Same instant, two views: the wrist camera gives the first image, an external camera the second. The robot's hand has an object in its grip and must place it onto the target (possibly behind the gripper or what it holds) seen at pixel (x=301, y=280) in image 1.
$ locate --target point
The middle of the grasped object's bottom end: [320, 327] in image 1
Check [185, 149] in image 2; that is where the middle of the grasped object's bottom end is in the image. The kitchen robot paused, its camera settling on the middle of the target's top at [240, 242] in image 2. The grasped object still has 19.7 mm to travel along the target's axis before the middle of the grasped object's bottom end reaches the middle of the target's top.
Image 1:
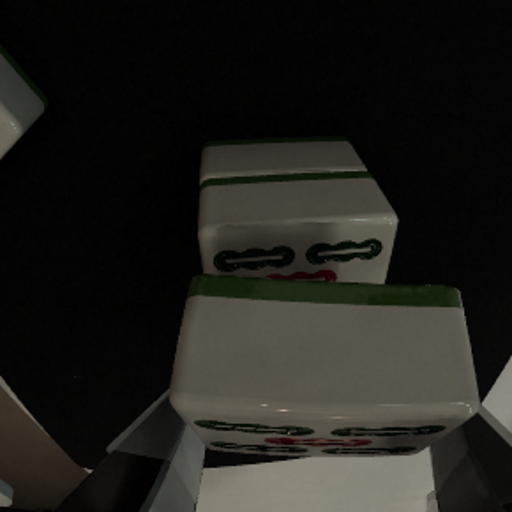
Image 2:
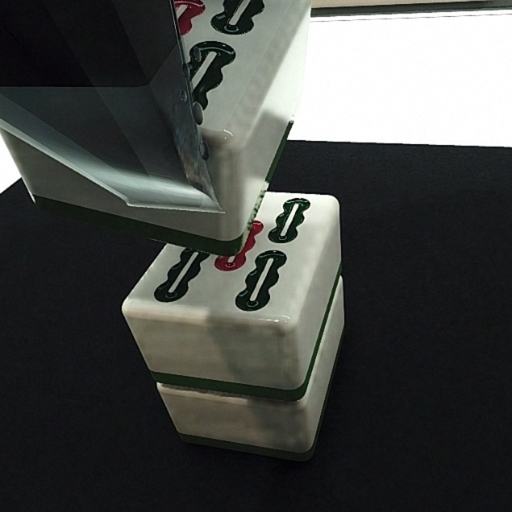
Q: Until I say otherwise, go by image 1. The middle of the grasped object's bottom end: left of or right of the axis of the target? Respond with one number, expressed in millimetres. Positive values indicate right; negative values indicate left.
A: 1.3
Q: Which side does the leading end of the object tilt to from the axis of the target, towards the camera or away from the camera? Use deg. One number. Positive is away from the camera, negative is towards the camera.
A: -10
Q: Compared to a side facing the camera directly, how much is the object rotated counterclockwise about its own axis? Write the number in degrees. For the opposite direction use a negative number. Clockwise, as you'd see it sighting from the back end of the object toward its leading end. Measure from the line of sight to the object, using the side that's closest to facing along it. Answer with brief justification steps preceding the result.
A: Across its leading end, its midline runs from [203, 319] to [433, 329]
Square to the camera, that would run from [205, 324] to [436, 325]
So it's rolled about 5° clockwise
Answer: -5
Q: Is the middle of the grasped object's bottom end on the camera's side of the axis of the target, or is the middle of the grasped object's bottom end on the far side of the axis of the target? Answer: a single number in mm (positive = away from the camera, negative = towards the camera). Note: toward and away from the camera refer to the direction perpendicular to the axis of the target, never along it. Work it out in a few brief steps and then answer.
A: Image 1: leading end at [320, 327], target at [301, 280]
Image 2: leading end at [185, 149], target at [240, 242]
Let g be the gap along the axis, d the offset away from image 1's camera, and s the offset to the right in image 1
s ≈ 1.3 mm
In image 1 it looks 9.3 mm out along the axis: 0.7 g + 0.71 d - 0.01 s = 9.3
In image 2 it looks -6.0 mm across the axis (right is positive): 0.98 d + 0.21 s = -6.0
Solving: g = 19.8 mm, d = -6.4 mm
Answer: -6.4
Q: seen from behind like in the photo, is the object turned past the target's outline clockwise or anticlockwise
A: anticlockwise
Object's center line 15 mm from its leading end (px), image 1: [320, 404]
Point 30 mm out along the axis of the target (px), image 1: [331, 391]
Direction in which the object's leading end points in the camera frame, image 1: [0.01, -0.76, 0.65]
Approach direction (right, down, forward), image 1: [-0.21, -0.59, 0.78]
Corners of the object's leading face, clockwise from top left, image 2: [146, 63], [304, 100], [238, 264], [30, 213]
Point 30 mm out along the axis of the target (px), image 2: [207, 89]
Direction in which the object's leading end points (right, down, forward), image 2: [-0.12, 0.54, 0.83]
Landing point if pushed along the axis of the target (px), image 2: [209, 240]
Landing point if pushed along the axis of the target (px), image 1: [301, 259]
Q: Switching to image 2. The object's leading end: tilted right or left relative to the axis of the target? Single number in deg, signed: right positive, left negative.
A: -6
